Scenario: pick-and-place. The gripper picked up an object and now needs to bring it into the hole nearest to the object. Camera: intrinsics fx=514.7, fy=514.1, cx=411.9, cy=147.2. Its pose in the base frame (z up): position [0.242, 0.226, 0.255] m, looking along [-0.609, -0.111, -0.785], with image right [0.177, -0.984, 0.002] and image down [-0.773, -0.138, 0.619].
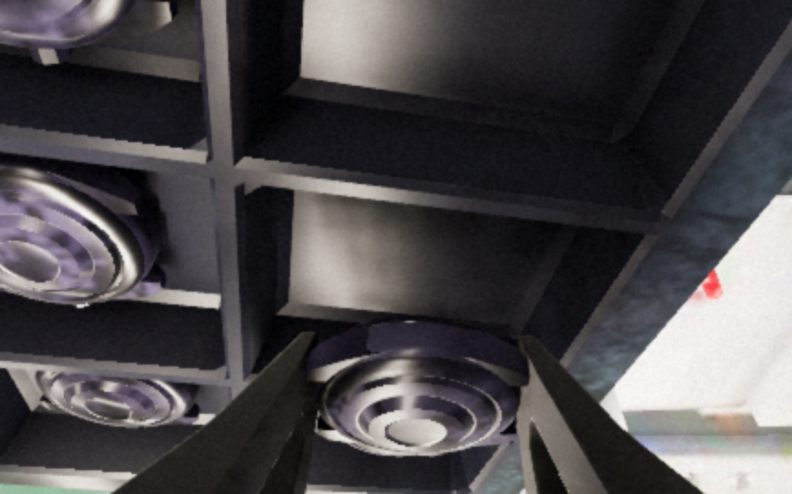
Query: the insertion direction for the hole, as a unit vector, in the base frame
[0.00, 0.00, -1.00]
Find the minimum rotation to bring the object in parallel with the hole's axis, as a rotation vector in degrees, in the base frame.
[1, 1, 0]
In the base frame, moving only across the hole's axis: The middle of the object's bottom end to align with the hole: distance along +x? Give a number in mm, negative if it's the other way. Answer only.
12
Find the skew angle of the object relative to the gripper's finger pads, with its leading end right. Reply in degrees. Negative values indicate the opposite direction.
0.0
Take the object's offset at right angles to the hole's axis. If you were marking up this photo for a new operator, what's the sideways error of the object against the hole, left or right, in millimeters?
Left, 1 mm
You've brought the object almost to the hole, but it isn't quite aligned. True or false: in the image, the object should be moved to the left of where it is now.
False
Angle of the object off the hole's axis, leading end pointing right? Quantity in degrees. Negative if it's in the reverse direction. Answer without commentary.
1.4
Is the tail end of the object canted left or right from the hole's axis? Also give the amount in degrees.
1.4° left
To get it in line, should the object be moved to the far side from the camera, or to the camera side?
To the camera side, 12 mm.
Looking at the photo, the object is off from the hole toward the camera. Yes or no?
No
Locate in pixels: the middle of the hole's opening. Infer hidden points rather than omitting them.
(420, 319)
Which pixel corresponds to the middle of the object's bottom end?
(417, 367)
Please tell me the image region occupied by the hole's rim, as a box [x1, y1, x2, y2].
[236, 183, 656, 406]
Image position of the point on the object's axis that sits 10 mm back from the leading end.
(416, 417)
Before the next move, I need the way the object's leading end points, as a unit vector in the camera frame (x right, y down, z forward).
[0.02, -0.62, 0.78]
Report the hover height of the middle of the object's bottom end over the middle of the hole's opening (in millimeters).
3
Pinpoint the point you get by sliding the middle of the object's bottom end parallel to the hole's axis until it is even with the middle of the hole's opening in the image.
(417, 353)
